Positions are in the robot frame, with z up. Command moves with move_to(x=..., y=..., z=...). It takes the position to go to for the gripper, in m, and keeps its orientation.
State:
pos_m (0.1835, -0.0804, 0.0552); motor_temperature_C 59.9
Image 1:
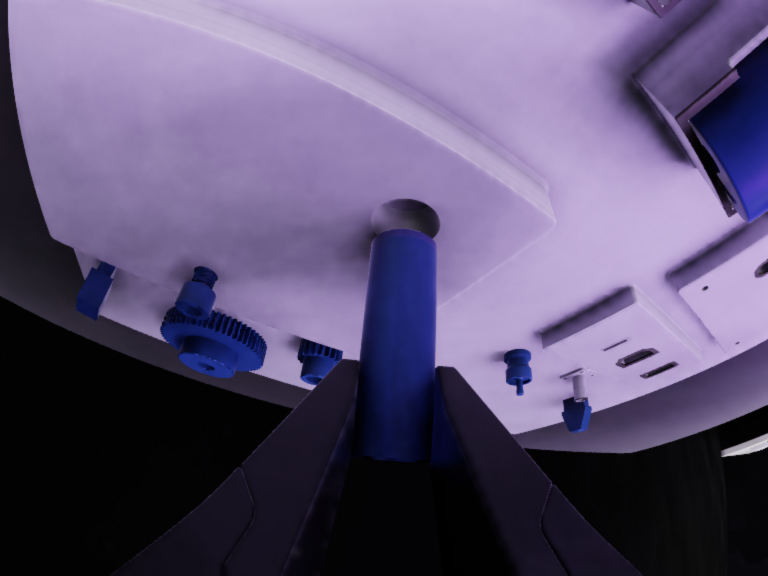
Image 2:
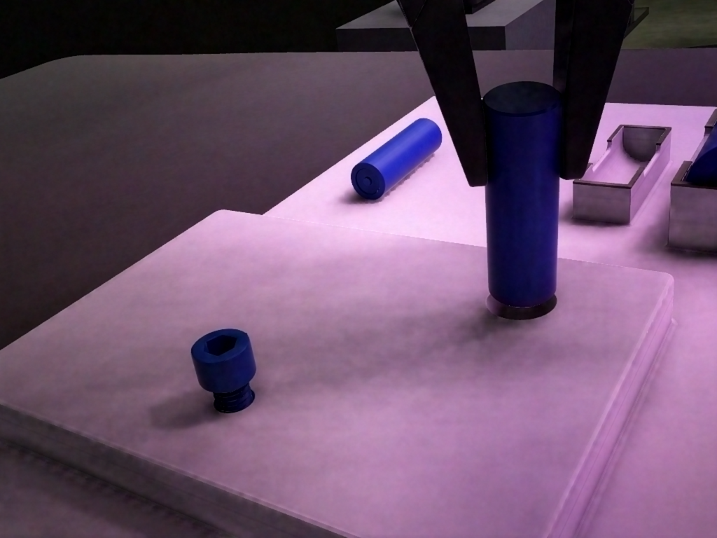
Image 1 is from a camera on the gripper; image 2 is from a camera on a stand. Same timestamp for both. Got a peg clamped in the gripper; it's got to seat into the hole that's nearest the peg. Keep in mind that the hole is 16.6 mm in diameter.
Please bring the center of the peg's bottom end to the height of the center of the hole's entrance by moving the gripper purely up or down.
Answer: move_to(x=0.1835, y=-0.0804, z=0.0501)
